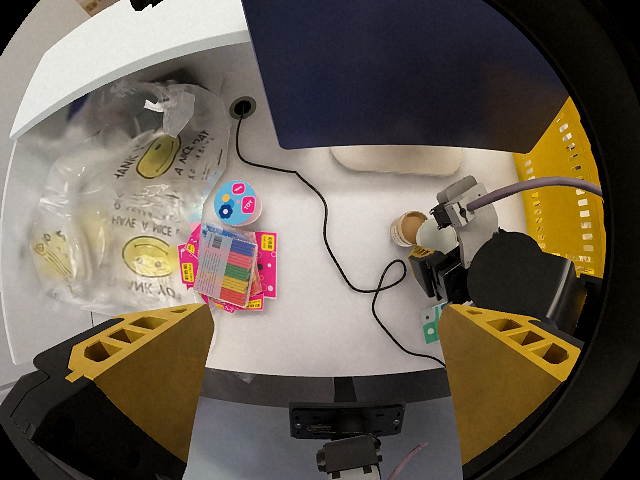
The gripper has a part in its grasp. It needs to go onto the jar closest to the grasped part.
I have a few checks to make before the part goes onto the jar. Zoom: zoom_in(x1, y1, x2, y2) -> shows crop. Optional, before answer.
zoom_in(380, 190, 480, 290)
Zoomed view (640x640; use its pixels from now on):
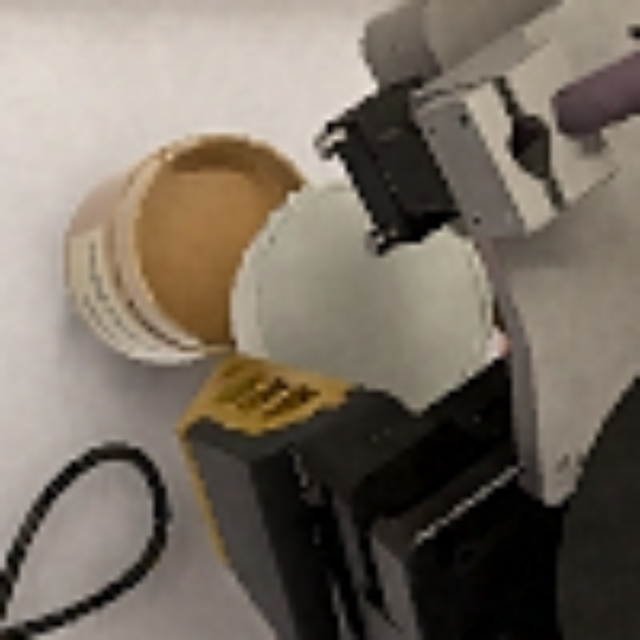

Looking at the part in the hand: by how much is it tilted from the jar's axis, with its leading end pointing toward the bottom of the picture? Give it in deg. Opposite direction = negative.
13.8

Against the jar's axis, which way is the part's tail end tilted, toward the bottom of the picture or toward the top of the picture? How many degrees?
up, 13.8 degrees

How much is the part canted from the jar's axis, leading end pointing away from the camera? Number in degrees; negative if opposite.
4.8

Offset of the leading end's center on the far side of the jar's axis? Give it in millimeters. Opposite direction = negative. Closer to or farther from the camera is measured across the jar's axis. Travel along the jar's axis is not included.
15

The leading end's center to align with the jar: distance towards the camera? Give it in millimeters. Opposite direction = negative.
15

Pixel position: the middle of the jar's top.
(230, 240)

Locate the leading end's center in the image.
(353, 318)

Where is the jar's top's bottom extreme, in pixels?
(251, 348)

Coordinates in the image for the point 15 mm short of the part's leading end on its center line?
(373, 298)

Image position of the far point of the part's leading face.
(463, 292)

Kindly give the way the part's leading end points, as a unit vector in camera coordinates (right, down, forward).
[0.14, 0.27, 0.95]

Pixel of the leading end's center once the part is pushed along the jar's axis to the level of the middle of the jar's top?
(310, 324)
